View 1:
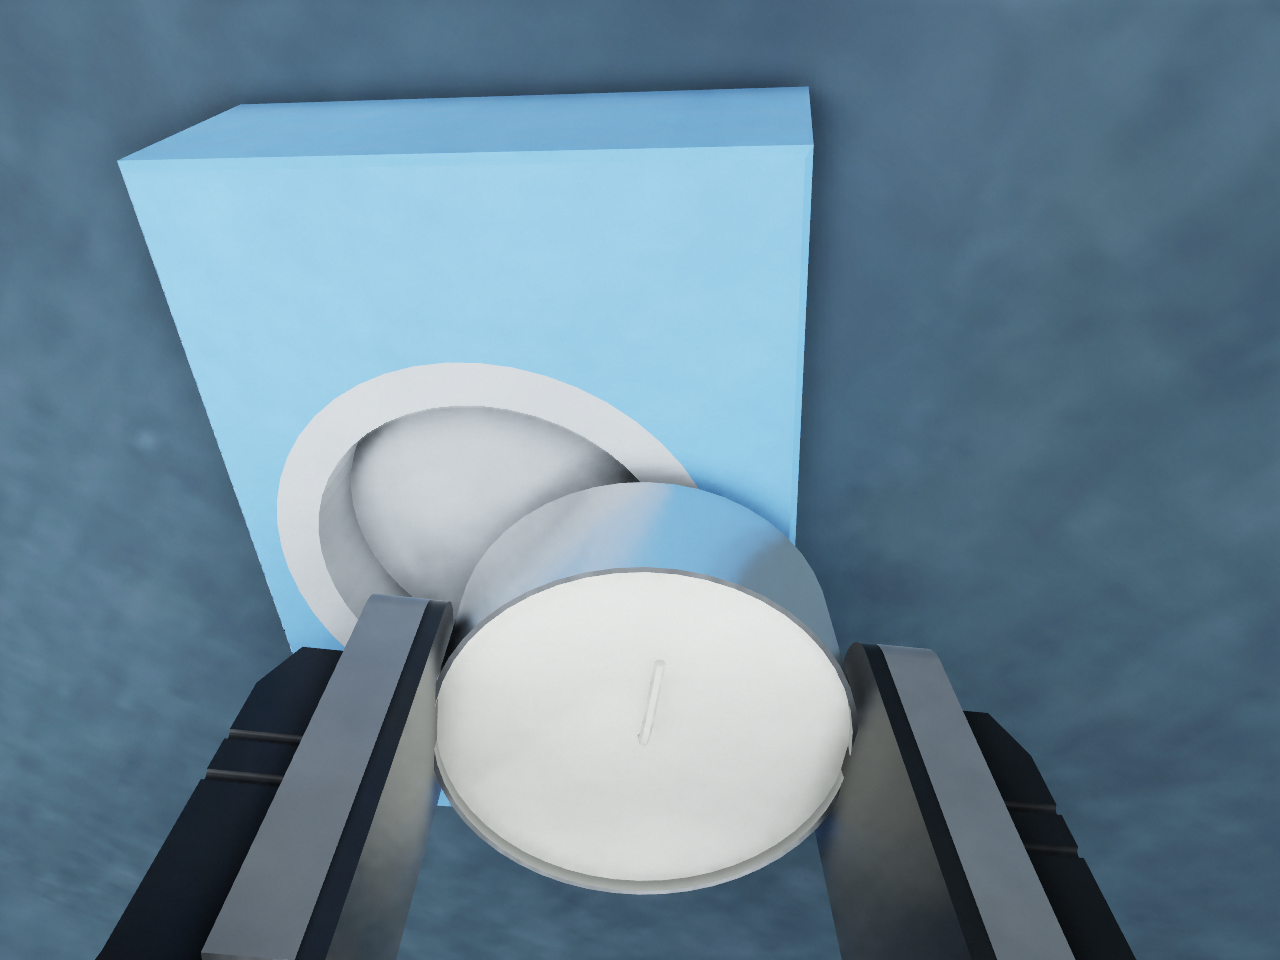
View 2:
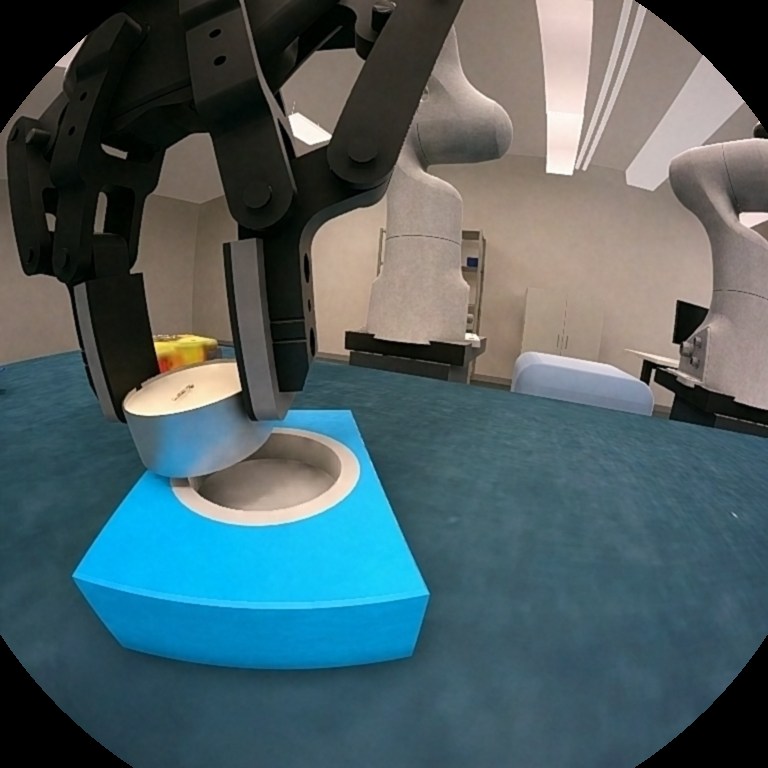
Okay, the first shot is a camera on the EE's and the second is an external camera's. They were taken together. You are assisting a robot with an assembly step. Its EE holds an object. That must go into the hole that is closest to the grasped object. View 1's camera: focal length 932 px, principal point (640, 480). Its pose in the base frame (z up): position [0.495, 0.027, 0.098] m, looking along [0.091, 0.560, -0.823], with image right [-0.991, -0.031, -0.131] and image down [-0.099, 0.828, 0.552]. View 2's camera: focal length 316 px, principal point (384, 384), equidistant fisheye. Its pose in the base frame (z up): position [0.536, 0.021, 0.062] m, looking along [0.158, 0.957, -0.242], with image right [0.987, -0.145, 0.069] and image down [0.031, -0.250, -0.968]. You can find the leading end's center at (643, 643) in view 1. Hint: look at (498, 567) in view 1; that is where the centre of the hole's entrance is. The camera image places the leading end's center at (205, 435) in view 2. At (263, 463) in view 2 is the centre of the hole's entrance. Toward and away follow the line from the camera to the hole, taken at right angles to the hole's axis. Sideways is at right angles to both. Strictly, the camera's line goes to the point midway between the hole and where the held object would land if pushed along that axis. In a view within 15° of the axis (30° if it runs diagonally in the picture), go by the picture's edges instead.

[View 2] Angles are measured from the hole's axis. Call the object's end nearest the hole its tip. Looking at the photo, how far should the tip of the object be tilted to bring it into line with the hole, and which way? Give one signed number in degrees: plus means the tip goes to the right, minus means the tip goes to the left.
-9°
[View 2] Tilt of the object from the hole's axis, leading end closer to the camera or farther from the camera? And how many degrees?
Farther, 4 degrees
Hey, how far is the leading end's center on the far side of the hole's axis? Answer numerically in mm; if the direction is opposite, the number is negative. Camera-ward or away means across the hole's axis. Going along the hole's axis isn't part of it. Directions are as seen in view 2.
8.7
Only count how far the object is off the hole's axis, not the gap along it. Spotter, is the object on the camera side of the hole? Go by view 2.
No
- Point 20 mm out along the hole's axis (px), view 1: (440, 708)
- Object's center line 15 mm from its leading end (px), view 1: (642, 748)
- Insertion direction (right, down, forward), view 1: [0.13, -0.55, 0.82]
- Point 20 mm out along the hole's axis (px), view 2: (258, 387)
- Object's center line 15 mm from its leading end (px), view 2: (191, 381)
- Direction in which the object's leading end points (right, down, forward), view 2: [0.03, 0.93, 0.37]
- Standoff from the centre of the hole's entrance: 5.5 mm
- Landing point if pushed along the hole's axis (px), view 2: (208, 453)
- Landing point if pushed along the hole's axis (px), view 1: (649, 608)
